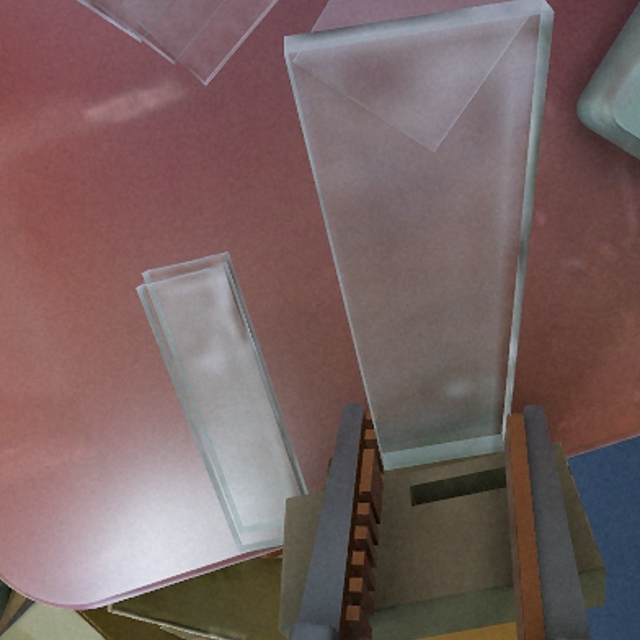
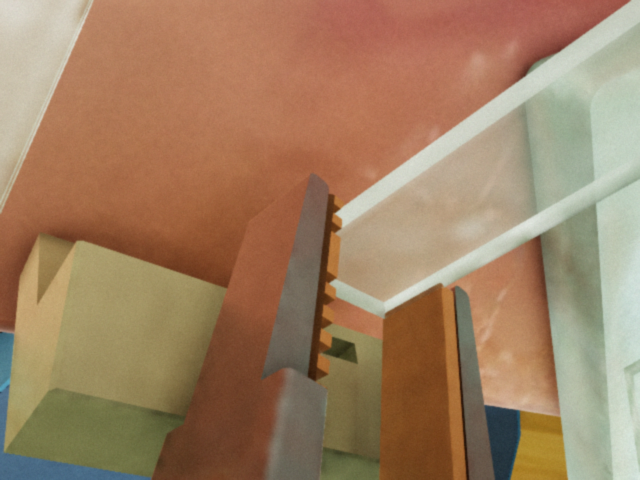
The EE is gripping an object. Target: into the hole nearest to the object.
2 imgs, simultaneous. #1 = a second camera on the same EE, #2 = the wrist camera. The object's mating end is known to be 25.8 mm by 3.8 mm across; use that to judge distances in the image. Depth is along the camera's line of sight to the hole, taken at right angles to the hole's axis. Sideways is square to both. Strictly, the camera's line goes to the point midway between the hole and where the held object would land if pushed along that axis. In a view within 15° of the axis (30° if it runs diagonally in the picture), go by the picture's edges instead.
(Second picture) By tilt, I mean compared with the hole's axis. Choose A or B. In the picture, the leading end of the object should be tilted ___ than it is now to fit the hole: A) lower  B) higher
A
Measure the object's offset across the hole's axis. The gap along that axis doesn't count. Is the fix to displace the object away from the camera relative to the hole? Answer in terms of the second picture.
Yes
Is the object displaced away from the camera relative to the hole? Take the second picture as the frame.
No
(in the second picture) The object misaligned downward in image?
No
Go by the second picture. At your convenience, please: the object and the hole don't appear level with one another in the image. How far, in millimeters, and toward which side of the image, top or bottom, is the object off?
Toward the top, 2.1 mm
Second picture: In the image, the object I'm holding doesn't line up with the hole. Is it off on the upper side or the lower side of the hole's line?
upper
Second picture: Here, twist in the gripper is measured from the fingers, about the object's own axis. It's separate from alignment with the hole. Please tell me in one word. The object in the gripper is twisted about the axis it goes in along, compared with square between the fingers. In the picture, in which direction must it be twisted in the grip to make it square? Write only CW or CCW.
CW
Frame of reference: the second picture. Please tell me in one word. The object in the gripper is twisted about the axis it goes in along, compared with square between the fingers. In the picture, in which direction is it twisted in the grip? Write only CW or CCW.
CCW
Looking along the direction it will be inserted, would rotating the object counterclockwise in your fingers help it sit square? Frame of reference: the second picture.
No
